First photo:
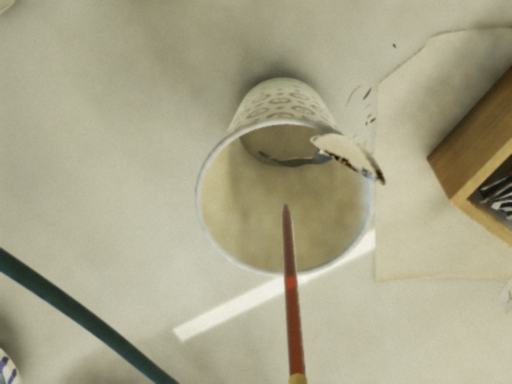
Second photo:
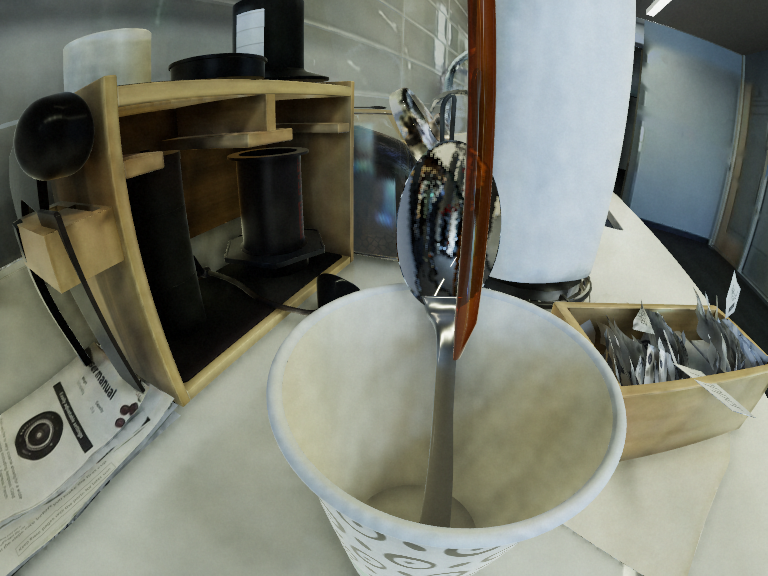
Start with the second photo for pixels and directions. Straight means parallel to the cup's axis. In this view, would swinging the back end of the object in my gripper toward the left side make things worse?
Yes

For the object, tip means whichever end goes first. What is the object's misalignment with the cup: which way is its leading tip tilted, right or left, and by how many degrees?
Right, 3.0 degrees

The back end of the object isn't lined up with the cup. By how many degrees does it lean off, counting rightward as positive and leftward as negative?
-3.0°

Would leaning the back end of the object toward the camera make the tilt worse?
No

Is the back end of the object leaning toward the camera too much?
No
